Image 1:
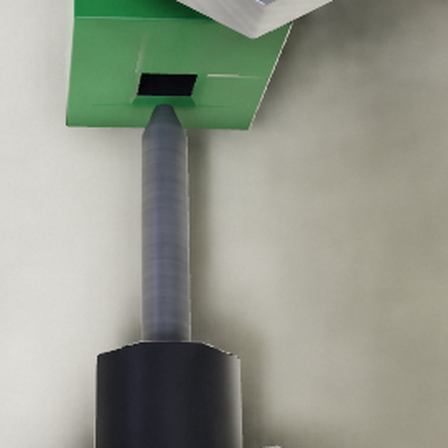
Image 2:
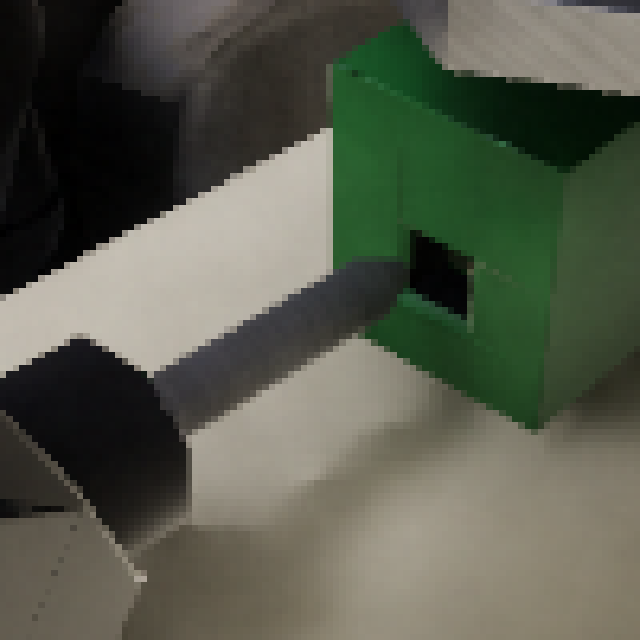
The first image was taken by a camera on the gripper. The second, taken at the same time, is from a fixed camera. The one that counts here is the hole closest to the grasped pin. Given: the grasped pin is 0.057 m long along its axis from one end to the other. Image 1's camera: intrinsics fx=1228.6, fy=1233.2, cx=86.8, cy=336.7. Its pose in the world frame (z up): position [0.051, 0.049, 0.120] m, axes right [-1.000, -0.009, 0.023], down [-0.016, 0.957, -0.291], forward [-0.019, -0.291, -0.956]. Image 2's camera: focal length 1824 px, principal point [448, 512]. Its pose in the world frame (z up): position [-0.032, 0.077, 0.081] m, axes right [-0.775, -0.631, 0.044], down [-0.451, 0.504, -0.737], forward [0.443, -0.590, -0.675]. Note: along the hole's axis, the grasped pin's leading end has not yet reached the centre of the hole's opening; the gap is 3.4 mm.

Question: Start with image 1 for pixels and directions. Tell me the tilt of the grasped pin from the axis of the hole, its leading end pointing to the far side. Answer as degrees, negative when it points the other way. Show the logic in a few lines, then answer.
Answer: Leading end at [163, 106]
30 mm back along its center line: [166, 370]
If it were straight, that would be at [165, 376]
The difference has a component of 5.2 px to the near side
At about 2.41 px/mm, that's 5.2 / 2.41 = 2.2 mm
Its rear end leans asin(2.2 / 30) = 4° that way, so its leading end points to the far side
So: 4
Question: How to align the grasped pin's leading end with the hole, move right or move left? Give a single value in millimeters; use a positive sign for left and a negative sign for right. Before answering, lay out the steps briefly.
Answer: Leading end at [163, 106], hole at [167, 88]
Gap along the axis ≈ 3.4 mm
Pushed straight in, it lands at [163, 77]
Its miss has a component of 3.6 px left
Scale that way ≈ 9.11 px/mm
Offset = 3.6 / 9.11 = 0.4 mm
So: -0.4
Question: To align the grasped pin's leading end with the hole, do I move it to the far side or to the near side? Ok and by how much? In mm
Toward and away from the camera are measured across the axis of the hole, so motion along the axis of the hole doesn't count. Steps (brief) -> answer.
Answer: Image 1: leading end at [163, 106], hole at [167, 88]
Image 2: leading end at [402, 269], hole at [436, 278]
Let g be the gap along the axis, d the offset away from image 1's camera, and s the offset to the right in image 1
s ≈ -0.4 mm
In image 1 it looks 1.9 mm out along the axis: 0.89 g + 0.46 d = 1.9
In image 2 it looks -2.1 mm across the axis (down is positive): 0.71 d + 0.7 s = -2.1
Solving: g = 3.5 mm, d = -2.6 mm
So: far side, 2.6 mm
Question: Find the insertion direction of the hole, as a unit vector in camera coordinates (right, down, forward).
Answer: [0.01, -0.96, 0.27]
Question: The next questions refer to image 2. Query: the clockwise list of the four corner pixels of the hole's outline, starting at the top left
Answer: [406, 230], [468, 261], [465, 326], [405, 295]
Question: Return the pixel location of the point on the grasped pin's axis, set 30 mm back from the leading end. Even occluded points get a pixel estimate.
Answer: [111, 440]
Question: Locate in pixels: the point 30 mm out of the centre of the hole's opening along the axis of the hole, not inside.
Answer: [161, 471]
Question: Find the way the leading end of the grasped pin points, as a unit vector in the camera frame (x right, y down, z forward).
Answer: [0.63, -0.46, 0.62]
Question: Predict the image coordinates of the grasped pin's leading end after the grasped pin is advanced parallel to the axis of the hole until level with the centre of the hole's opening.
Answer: [431, 249]
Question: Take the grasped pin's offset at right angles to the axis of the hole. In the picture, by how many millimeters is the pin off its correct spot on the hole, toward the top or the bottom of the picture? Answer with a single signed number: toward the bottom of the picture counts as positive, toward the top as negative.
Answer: -2.1 mm
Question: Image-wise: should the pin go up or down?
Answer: Down
